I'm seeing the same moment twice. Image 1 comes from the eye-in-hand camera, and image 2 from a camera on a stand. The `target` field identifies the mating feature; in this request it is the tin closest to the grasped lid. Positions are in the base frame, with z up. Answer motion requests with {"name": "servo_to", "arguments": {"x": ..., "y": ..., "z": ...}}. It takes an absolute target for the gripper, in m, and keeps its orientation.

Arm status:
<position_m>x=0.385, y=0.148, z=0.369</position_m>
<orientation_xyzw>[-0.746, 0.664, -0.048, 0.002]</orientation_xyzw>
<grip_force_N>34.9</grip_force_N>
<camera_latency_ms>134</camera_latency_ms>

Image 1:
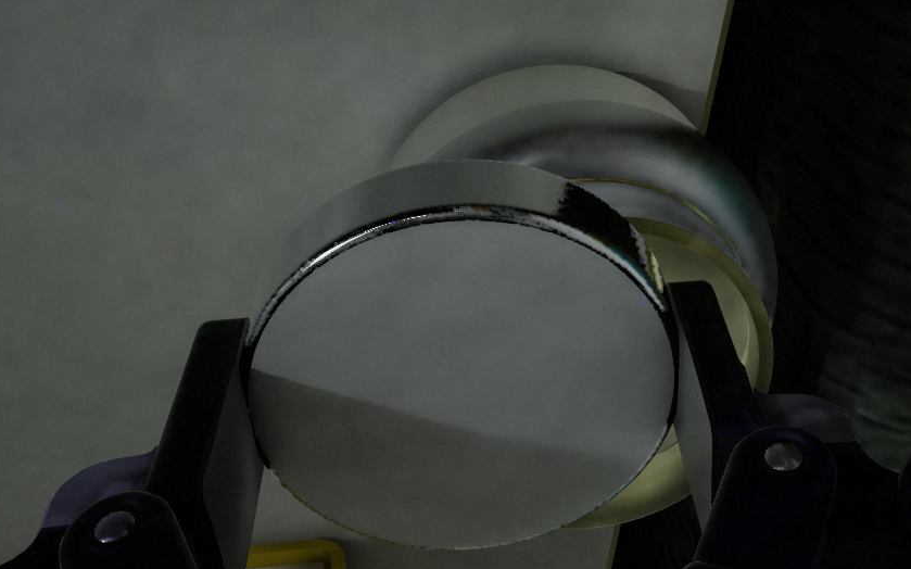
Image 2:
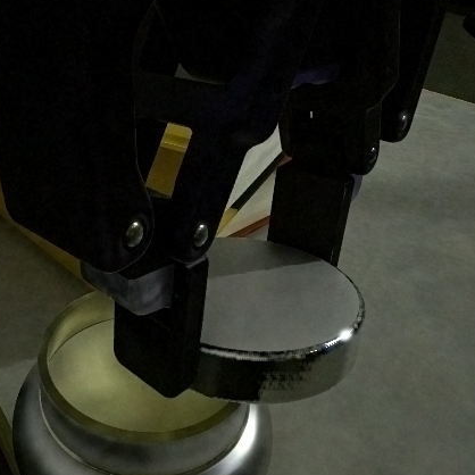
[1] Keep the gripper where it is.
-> {"name": "servo_to", "arguments": {"x": 0.385, "y": 0.148, "z": 0.369}}
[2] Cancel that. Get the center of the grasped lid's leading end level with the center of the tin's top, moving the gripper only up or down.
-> {"name": "servo_to", "arguments": {"x": 0.385, "y": 0.148, "z": 0.363}}
